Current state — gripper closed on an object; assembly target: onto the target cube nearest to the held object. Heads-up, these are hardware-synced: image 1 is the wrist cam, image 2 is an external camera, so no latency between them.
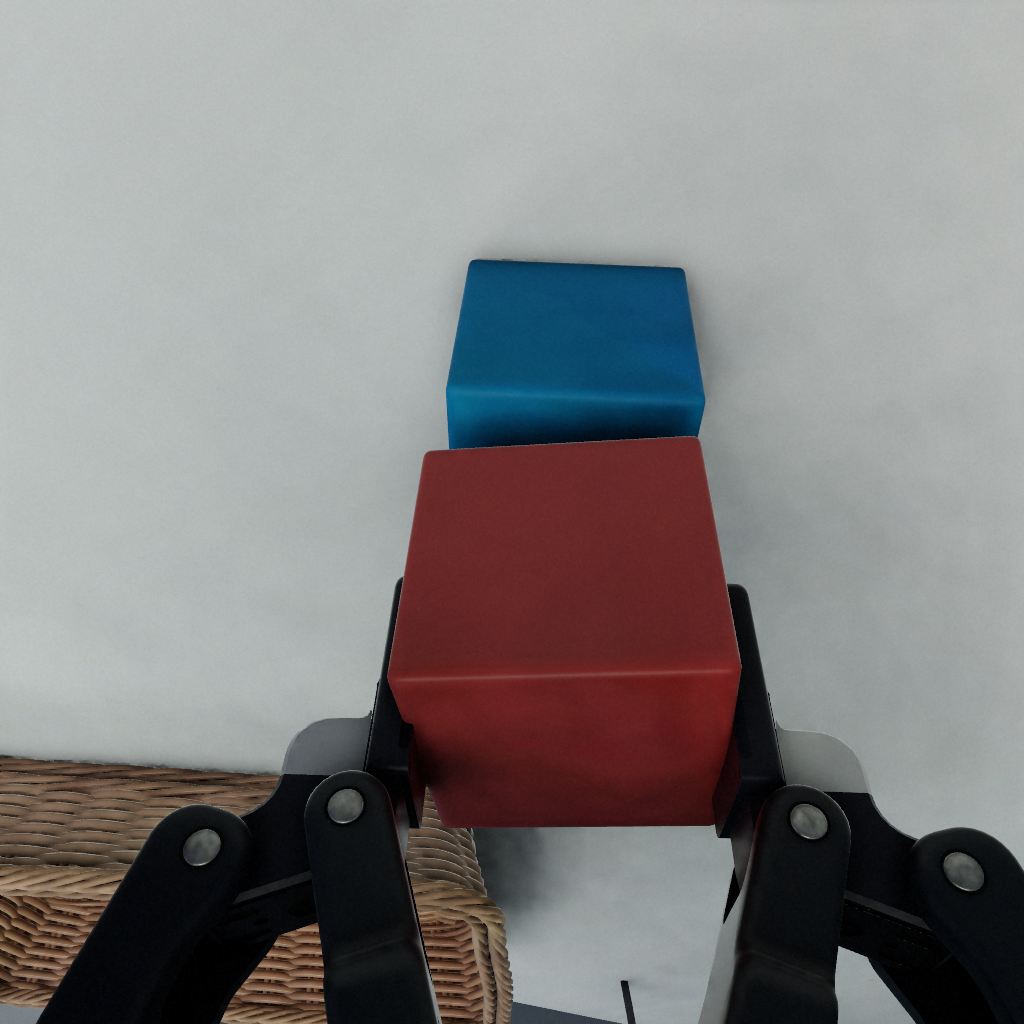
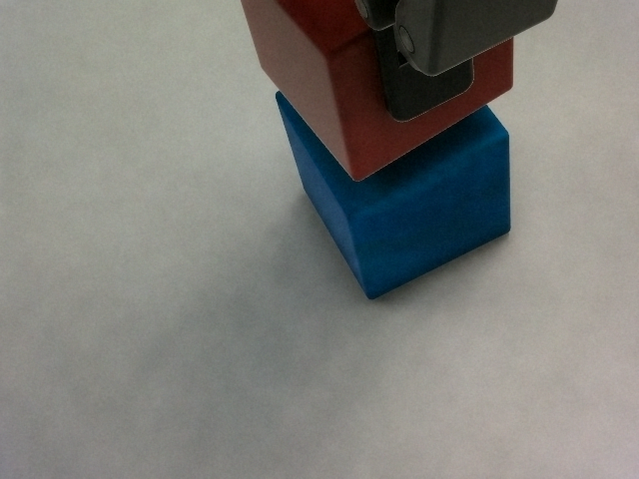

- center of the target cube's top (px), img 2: (387, 111)
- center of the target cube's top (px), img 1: (567, 488)
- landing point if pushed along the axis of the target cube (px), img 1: (568, 486)
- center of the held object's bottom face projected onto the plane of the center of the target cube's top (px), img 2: (389, 110)
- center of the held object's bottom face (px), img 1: (567, 533)

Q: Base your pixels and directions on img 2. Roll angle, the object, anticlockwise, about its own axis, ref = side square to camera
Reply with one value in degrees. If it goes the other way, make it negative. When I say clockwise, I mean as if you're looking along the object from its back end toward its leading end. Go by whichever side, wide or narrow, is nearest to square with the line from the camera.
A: 26.9

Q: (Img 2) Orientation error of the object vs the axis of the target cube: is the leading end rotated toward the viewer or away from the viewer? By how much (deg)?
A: 1.0 degrees away
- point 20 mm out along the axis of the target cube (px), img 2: (378, 63)
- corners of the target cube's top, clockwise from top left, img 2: (271, 90), (423, 19), (511, 133), (346, 214)
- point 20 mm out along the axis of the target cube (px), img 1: (566, 560)

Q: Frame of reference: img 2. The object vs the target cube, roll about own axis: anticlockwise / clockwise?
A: anticlockwise

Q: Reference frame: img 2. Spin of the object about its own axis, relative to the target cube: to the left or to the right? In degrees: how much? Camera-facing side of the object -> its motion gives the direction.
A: 6.6 degrees right
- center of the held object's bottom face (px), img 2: (383, 78)

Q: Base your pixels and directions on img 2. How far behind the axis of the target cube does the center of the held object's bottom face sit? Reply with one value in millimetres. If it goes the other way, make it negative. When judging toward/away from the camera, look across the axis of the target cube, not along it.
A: 0.2
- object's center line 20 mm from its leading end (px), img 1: (568, 614)

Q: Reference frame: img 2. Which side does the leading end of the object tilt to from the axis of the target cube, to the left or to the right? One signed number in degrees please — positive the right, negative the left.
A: -0.6
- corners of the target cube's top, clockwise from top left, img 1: (443, 388), (708, 400), (670, 570), (454, 559)
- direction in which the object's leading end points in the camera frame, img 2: [0.15, 0.51, 0.84]
